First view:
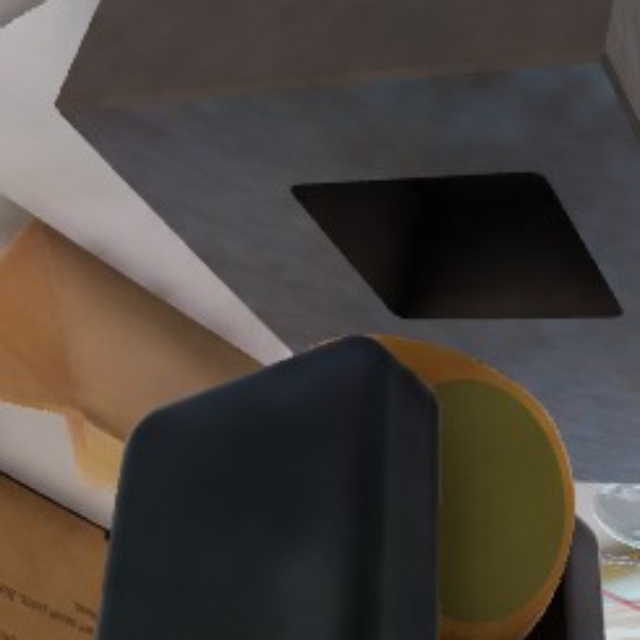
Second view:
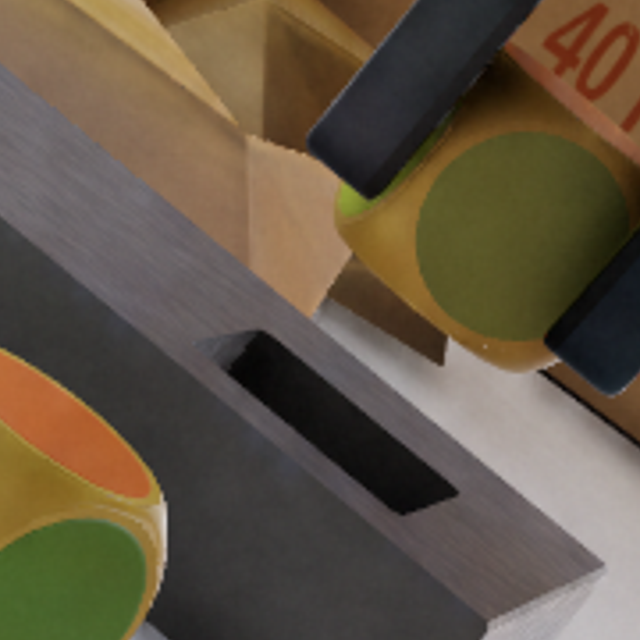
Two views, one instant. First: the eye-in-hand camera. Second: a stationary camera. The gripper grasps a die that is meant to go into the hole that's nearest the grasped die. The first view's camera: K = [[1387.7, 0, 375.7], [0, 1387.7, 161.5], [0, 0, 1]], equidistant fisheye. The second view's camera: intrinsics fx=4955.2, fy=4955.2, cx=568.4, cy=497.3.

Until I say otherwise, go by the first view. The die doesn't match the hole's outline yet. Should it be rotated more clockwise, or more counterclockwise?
It should be rotated more clockwise.

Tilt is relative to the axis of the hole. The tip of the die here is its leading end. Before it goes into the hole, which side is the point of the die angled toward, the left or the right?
It's angled toward the right.

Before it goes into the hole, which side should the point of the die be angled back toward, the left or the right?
It should be angled back toward the left.

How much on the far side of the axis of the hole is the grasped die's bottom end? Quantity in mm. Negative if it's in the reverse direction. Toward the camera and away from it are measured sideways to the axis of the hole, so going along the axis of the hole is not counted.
0

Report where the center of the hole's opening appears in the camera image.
(461, 253)

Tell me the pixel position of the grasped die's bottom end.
(426, 394)

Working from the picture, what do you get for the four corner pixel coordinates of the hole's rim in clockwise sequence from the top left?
(284, 185), (541, 170), (627, 317), (397, 319)

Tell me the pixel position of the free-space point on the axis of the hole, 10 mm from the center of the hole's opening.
(434, 367)

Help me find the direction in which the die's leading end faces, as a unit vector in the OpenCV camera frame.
[0.29, -0.81, 0.52]

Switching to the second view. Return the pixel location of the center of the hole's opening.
(329, 419)

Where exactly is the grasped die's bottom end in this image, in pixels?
(423, 297)

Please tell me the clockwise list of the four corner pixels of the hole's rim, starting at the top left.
(188, 341), (262, 327), (463, 494), (399, 517)

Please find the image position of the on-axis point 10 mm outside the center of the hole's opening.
(406, 320)

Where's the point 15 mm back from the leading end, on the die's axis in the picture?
(547, 149)

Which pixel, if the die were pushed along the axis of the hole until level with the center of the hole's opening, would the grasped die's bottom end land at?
(329, 419)

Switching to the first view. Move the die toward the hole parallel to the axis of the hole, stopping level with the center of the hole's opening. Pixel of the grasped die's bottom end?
(460, 254)

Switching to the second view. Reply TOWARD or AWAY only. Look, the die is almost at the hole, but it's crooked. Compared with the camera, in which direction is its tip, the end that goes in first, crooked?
TOWARD

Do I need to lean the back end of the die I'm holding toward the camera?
Yes.

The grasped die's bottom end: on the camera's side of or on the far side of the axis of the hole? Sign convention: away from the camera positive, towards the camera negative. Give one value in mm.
0
